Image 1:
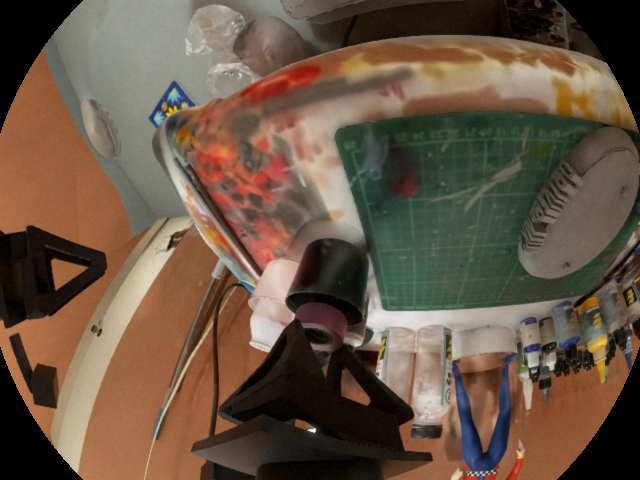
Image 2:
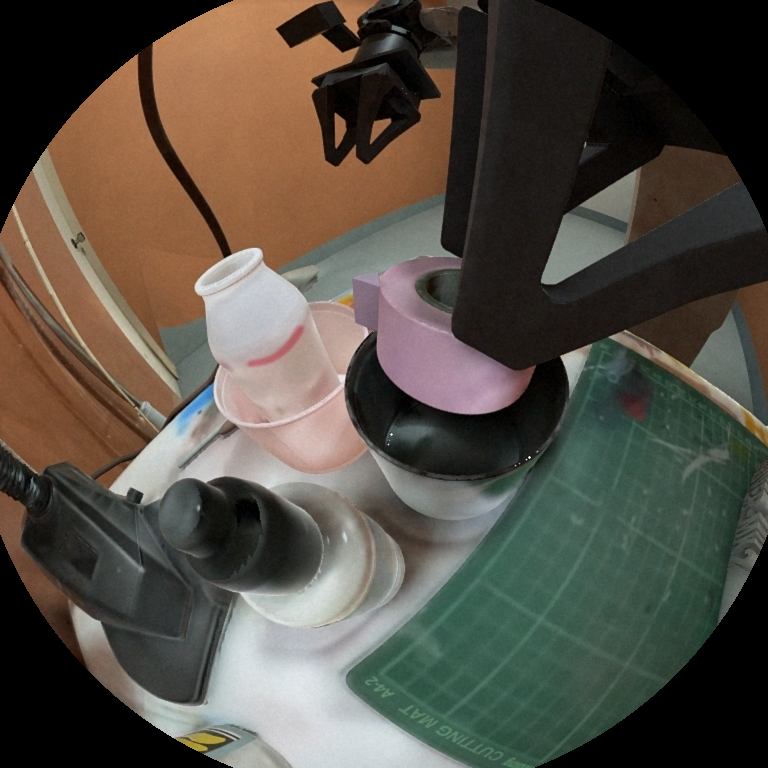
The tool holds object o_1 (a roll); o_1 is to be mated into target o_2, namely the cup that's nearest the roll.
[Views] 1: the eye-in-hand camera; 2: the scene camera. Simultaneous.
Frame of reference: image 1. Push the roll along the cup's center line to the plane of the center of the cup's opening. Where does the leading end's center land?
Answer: x=323, y=312
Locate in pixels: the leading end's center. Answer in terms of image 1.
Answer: x=321, y=318
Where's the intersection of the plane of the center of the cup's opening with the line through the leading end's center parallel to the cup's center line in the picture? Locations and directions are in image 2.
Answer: x=456, y=368
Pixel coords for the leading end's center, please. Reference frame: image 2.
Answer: x=456, y=352
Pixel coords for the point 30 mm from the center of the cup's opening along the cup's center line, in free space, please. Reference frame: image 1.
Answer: x=314, y=346
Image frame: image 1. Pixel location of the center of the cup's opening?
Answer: x=323, y=311
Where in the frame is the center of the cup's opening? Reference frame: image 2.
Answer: x=457, y=367
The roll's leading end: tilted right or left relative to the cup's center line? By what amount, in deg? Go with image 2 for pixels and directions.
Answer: 10° left
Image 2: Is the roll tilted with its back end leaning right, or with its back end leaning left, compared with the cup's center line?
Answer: right
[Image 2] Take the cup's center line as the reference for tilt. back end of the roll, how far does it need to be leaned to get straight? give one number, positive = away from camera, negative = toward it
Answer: -8°
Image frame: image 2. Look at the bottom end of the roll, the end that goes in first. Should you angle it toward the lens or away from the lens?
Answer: away
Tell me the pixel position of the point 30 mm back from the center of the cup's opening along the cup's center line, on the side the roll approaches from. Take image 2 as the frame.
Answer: x=456, y=271
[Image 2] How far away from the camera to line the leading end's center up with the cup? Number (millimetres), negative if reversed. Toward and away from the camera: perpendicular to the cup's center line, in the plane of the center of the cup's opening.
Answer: 0
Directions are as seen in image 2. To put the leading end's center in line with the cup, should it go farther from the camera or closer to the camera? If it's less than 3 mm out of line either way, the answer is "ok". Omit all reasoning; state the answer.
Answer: ok
